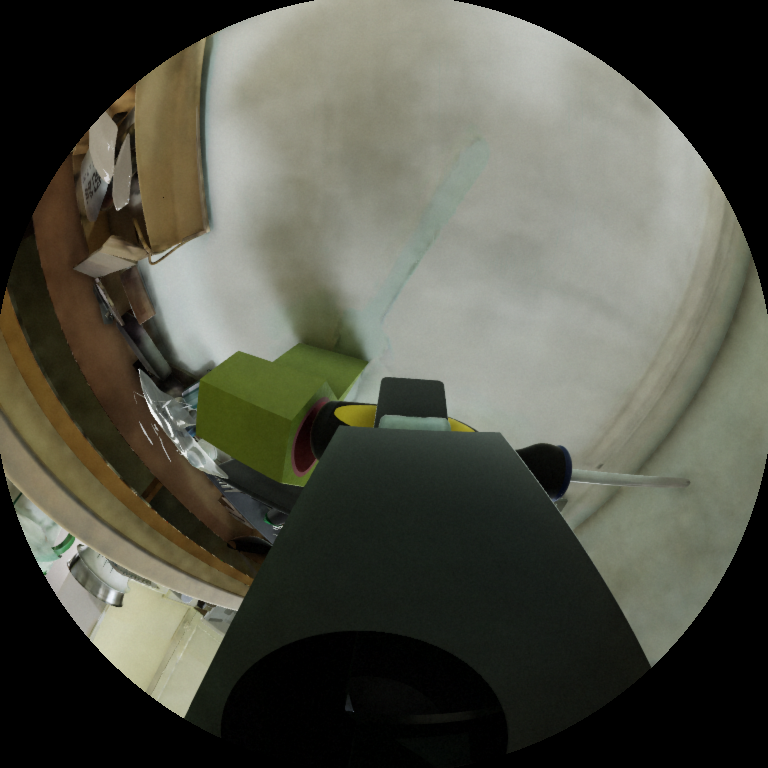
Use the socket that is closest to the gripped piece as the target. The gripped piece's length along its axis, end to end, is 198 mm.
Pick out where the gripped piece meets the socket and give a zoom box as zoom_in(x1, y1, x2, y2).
zoom_in(240, 340, 400, 500)
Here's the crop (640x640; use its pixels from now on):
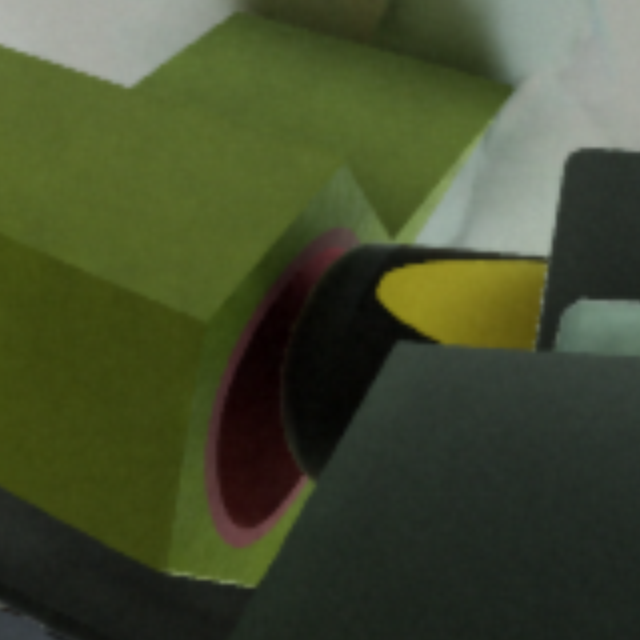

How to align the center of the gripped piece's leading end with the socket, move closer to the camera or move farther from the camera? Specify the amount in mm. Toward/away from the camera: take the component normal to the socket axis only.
3.9 mm farther

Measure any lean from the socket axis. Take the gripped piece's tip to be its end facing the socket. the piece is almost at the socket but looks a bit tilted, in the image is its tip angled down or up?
its tip is angled down.

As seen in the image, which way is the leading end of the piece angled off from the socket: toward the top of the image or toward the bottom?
bottom

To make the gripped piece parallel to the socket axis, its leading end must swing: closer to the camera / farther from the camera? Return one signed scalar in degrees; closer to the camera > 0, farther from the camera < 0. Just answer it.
0
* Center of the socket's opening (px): [294, 390]
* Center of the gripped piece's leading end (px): [308, 354]
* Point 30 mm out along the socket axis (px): [579, 496]
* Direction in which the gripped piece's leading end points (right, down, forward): [-0.97, -0.19, 0.15]
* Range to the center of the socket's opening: 10.8 cm
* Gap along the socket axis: 1.6 mm
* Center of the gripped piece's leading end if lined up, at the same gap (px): [308, 396]
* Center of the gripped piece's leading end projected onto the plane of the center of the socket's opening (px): [294, 348]
